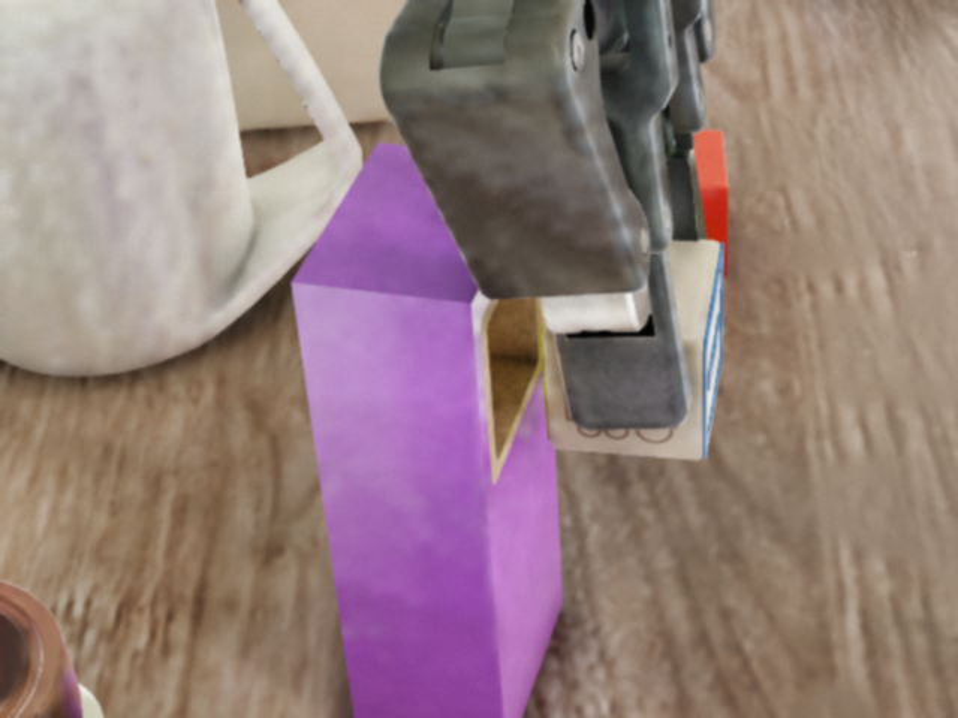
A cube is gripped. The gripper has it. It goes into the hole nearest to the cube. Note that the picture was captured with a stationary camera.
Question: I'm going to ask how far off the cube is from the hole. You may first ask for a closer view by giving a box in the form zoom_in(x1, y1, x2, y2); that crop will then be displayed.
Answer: zoom_in(360, 80, 800, 520)
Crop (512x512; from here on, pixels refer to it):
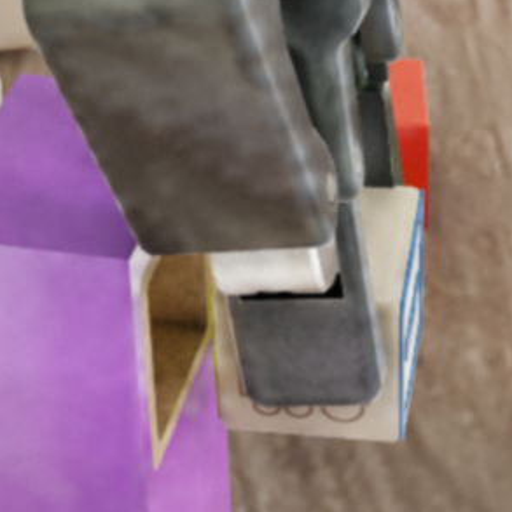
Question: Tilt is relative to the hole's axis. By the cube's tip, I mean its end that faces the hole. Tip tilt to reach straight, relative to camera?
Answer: 3° away from the camera.
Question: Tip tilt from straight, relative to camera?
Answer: 3° toward the camera.
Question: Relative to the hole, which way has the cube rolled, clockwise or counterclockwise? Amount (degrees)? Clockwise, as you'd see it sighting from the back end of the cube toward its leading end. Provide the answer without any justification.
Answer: 5° counterclockwise
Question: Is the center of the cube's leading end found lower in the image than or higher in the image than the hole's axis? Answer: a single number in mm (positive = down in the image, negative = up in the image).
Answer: -1.8
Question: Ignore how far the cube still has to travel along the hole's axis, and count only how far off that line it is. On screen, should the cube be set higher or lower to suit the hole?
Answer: lower
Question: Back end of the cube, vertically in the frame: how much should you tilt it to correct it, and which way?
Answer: 2°, down
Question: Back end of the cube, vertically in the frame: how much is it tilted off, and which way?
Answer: 2°, up
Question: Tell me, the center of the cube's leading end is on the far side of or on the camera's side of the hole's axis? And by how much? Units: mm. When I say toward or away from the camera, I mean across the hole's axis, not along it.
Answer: 18.6 mm to the far side
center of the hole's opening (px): (179, 307)
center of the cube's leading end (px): (228, 302)
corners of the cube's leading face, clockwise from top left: (238, 175), (247, 312), (217, 430), (206, 291)
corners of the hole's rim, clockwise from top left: (199, 171), (208, 330), (158, 446), (146, 282)
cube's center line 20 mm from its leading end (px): (349, 312)
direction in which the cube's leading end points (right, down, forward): [-0.98, -0.08, 0.20]
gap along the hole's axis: 3.5 mm
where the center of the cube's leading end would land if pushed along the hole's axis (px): (207, 300)
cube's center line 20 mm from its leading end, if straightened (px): (347, 316)
